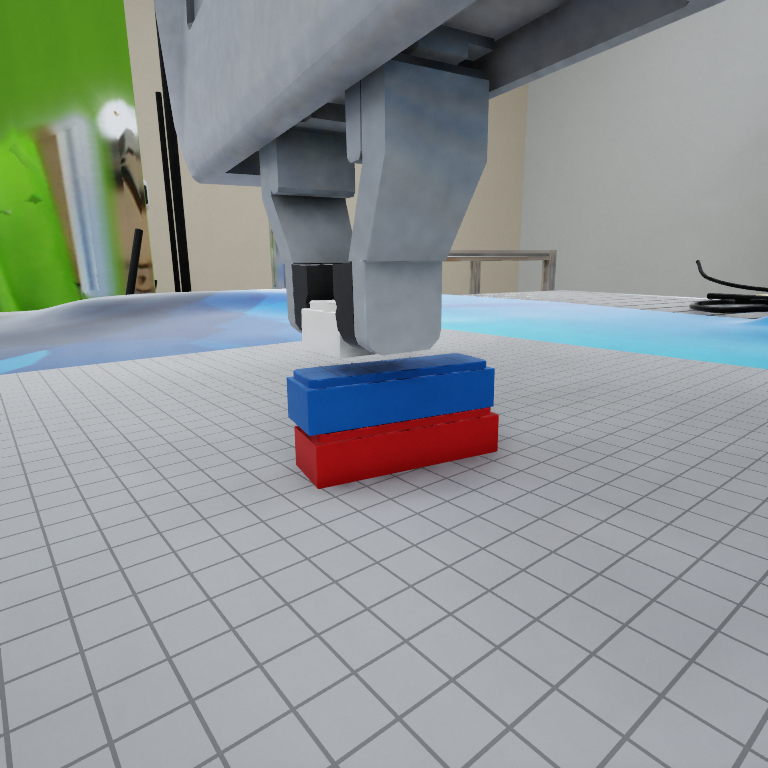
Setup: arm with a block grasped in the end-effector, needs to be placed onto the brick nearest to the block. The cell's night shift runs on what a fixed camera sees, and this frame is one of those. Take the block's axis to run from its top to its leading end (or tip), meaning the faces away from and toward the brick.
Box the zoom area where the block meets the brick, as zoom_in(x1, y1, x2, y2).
zoom_in(190, 190, 590, 590)
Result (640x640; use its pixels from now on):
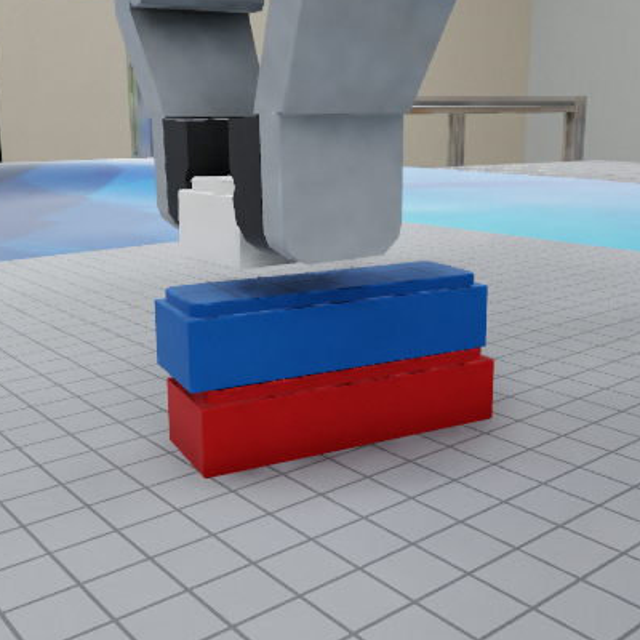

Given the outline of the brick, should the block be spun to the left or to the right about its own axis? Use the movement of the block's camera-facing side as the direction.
Left

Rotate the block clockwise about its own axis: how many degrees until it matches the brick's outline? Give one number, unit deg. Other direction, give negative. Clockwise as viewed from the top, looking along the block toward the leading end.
13

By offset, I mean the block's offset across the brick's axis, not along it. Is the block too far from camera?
Yes

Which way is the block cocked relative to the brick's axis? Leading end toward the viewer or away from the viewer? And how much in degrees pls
Toward, 1°

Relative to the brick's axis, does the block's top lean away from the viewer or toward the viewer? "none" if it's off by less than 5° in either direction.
none

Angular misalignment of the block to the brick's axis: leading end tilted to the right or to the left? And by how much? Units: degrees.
Left, 1°

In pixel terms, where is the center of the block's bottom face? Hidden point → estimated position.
(275, 254)

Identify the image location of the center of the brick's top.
(325, 278)

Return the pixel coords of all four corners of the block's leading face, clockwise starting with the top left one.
(178, 255), (303, 243), (369, 254), (239, 269)

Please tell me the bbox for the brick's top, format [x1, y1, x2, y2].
[160, 259, 480, 304]

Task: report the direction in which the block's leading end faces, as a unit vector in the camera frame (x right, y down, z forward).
[-0.01, 0.98, 0.21]

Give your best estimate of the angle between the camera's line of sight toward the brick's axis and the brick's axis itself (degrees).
79°

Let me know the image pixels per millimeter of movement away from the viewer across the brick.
1.3

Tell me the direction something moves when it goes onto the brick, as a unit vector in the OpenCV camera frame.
[0.01, 0.97, 0.23]

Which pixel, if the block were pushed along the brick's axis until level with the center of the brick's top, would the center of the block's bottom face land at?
(275, 276)
